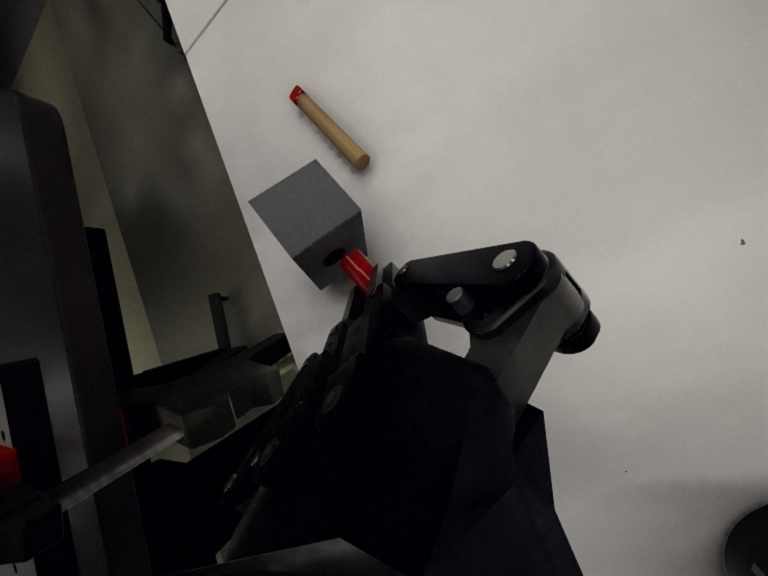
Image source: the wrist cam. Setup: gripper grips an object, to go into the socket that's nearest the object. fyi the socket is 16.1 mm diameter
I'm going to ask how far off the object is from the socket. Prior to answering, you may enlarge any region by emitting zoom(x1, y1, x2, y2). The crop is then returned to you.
zoom(300, 210, 400, 310)
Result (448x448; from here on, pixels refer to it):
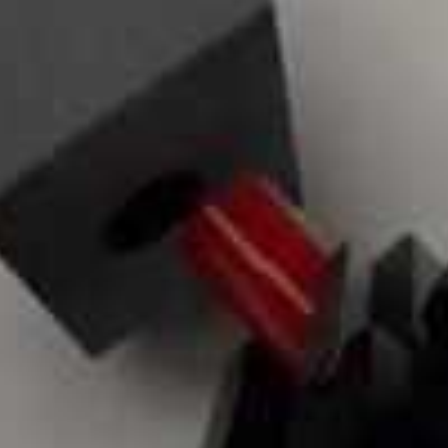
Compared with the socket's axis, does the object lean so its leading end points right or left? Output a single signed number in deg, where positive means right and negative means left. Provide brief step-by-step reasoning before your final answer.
Leading end at [223, 214]
10 mm back along its center line: [269, 268]
If it were straight, that would be at [267, 267]
The difference has a component of 0.7 px right
At about 7.34 px/mm, that's 0.7 / 7.34 = 0.1 mm
Its tail end leans asin(0.1 / 10) = 1° that way, so its leading end points left
So: -1
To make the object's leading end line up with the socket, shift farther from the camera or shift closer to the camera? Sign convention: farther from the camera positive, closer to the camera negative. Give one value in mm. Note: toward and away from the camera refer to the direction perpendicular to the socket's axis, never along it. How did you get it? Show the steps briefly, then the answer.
Leading end at [223, 214], socket at [153, 212]
Gap along the axis ≈ 5.8 mm
Pushed straight in, it lands at [198, 184]
Its miss has a component of 6.7 px farther from the camera
Scale that way ≈ 3.06 px/mm
Offset = 6.7 / 3.06 = 2.2 mm
So: -2.2
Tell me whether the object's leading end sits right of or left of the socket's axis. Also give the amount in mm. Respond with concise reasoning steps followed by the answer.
Leading end at [223, 214], socket at [153, 212]
Gap along the axis ≈ 5.8 mm
Pushed straight in, it lands at [198, 184]
Its miss has a component of 52.7 px right
Scale that way ≈ 7.27 px/mm
Offset = 52.7 / 7.27 = 7.2 mm
So: Right, 7.2 mm
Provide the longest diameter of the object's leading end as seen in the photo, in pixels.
112 px
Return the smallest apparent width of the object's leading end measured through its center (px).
38 px
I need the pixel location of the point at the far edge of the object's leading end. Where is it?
[233, 229]
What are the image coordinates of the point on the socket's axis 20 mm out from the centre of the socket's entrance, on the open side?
[241, 321]
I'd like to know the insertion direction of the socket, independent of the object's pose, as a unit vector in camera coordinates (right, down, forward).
[-0.63, -0.75, 0.21]
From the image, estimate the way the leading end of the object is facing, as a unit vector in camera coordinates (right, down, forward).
[-0.64, -0.75, 0.16]
